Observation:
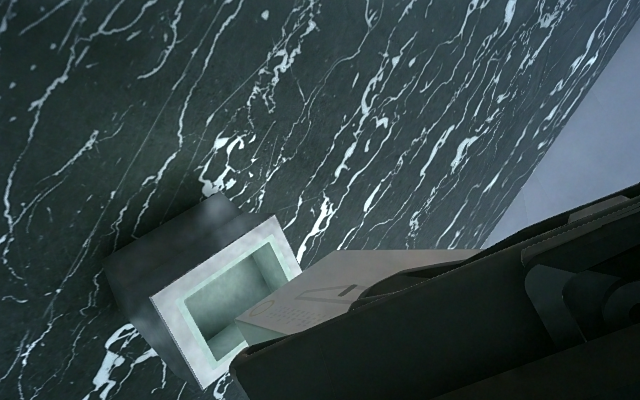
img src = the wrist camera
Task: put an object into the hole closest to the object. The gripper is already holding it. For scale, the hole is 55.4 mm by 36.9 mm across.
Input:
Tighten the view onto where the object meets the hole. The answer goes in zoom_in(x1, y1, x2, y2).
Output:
zoom_in(70, 40, 430, 400)
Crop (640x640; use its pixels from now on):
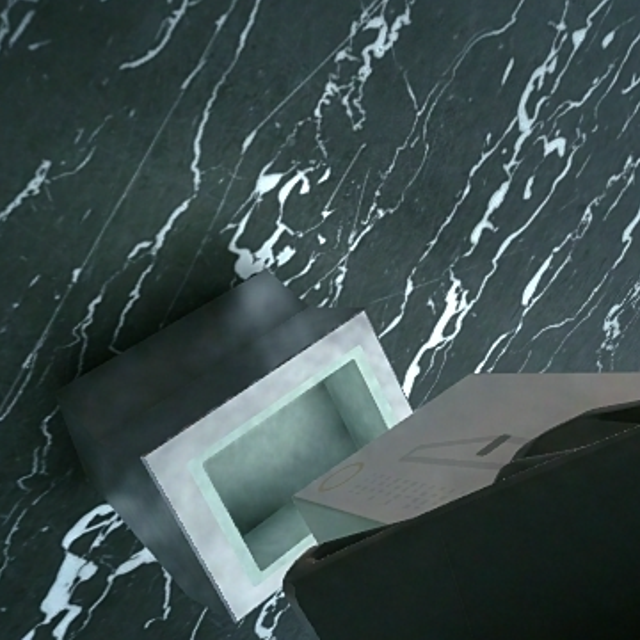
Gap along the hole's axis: 0.0715 m
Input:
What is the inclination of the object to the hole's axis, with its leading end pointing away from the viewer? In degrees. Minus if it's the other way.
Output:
10
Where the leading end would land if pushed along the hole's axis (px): [277, 455]
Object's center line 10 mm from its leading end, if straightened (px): [443, 501]
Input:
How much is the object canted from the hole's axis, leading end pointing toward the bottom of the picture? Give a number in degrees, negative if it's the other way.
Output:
1
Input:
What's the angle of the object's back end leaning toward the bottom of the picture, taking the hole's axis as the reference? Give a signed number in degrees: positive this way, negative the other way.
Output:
-1
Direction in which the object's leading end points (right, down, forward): [-0.44, 0.07, 0.90]
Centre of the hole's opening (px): [308, 462]
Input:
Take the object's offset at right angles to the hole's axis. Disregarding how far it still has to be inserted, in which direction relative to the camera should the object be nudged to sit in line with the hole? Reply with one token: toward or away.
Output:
away
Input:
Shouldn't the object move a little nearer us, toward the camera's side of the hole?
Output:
No
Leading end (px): [418, 494]
